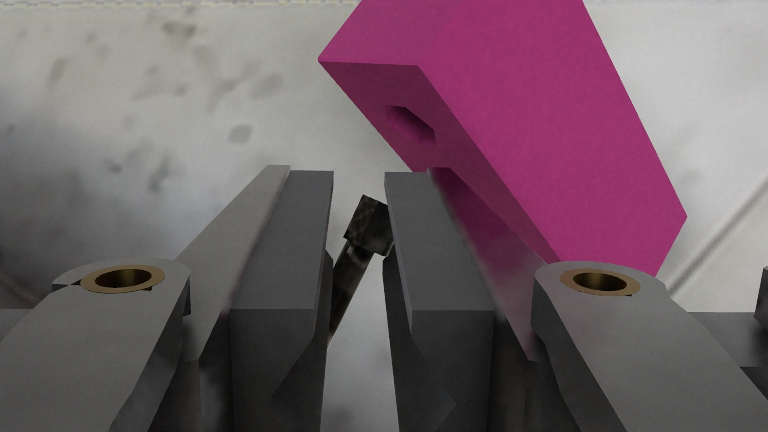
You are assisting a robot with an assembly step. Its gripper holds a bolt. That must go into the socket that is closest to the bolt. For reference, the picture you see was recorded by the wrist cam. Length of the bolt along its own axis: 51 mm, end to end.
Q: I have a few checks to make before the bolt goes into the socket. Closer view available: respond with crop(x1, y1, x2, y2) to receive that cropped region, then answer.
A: crop(170, 30, 540, 400)
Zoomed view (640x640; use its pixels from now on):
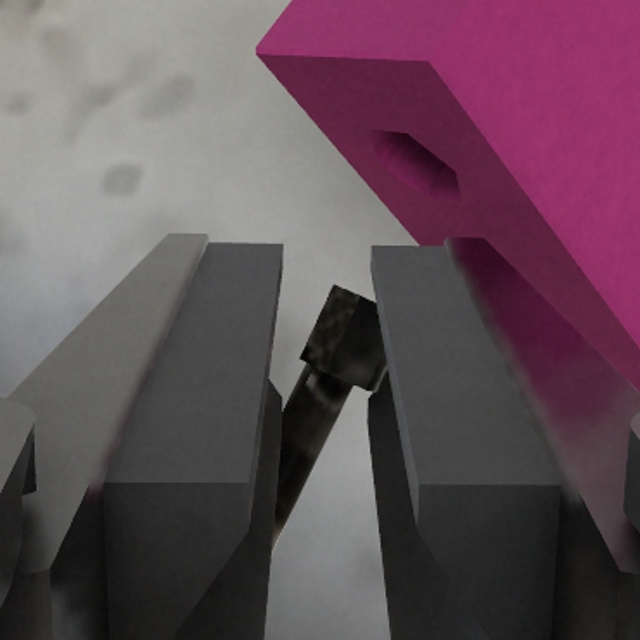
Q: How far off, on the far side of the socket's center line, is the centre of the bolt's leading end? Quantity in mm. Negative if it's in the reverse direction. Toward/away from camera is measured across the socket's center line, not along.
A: -3.1
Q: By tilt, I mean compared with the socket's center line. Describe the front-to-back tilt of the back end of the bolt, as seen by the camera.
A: Leaning away from the camera
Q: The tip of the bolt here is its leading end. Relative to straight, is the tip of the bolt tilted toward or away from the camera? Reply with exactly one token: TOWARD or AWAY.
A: TOWARD
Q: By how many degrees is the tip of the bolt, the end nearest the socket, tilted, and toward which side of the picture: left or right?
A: 9° to the left
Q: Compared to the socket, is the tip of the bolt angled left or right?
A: Left.
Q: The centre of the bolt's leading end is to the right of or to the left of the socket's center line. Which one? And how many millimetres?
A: Right, 4.4 mm
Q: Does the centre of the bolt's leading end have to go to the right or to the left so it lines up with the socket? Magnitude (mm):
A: Left, 4.4 mm
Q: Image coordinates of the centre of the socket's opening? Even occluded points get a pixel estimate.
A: (415, 165)
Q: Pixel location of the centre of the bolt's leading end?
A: (373, 301)
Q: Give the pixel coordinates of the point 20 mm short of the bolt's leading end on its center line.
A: (289, 476)
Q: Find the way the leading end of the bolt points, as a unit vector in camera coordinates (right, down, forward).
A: [0.43, -0.90, 0.01]
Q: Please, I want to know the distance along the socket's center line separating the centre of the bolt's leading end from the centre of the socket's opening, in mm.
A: 16.3 mm
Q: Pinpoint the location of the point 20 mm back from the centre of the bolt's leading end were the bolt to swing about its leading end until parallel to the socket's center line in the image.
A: (263, 462)
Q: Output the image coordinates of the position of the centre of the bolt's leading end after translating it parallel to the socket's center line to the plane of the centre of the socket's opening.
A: (455, 180)
